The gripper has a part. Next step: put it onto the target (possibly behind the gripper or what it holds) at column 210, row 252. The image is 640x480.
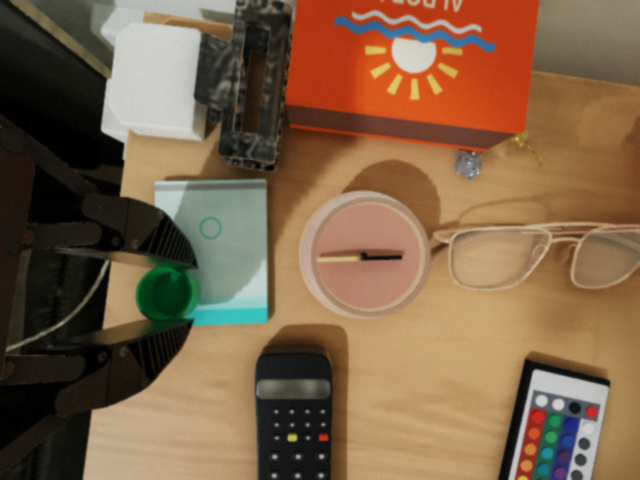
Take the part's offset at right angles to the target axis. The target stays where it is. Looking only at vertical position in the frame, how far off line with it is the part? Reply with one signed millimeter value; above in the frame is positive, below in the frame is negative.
-17.9 mm
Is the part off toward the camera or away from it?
away
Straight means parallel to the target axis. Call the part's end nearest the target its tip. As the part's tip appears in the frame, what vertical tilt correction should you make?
Tip tilted up
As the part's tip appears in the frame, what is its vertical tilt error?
Tip tilted down
